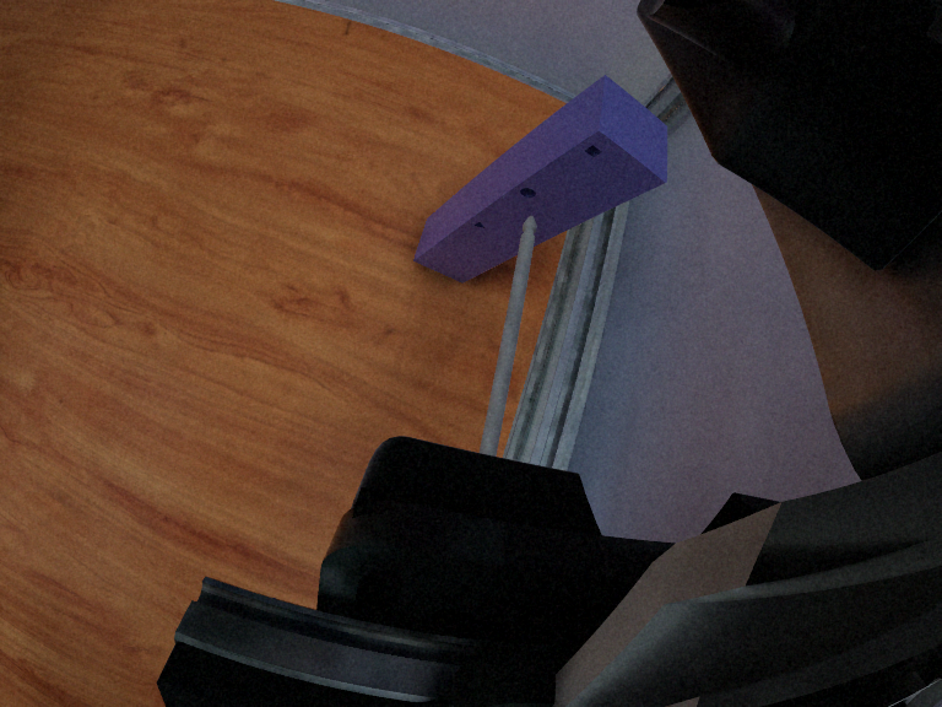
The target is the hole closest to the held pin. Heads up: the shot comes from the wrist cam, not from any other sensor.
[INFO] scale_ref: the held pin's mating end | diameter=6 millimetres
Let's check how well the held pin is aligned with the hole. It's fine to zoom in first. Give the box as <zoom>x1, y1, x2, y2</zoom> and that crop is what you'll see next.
<zoom>460, 130, 600, 270</zoom>
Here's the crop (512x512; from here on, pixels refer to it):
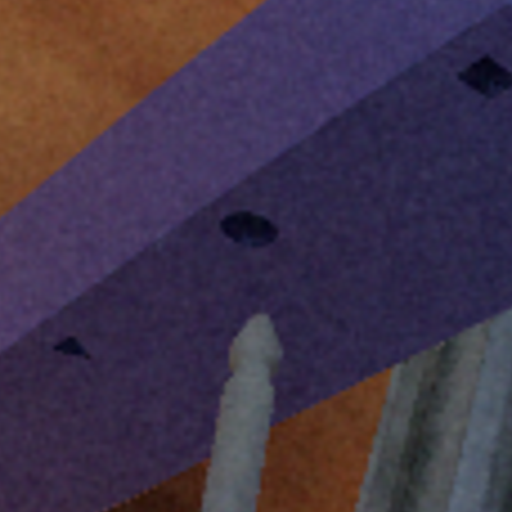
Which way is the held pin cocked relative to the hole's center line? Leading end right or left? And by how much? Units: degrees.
2° left
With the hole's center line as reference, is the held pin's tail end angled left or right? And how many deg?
2° right
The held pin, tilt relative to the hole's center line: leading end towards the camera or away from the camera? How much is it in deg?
9° away
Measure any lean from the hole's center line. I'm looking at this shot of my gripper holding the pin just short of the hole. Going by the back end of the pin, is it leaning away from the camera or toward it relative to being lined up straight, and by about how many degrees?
Toward the camera, 9°
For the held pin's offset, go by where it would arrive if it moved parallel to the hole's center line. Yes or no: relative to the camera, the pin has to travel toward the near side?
No
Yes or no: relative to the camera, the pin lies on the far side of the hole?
No
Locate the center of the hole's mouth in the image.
(249, 229)
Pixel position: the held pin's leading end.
(261, 318)
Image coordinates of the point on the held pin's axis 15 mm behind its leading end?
(245, 413)
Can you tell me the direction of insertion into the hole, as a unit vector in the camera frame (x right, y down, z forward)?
[0.23, -0.94, 0.26]
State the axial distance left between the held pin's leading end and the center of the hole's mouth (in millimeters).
19.1
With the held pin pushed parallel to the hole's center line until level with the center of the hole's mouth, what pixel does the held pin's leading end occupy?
(287, 196)
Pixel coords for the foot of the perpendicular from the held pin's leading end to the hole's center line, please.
(222, 349)
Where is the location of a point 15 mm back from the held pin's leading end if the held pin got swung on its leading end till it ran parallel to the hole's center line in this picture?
(239, 422)
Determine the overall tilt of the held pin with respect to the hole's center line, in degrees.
9
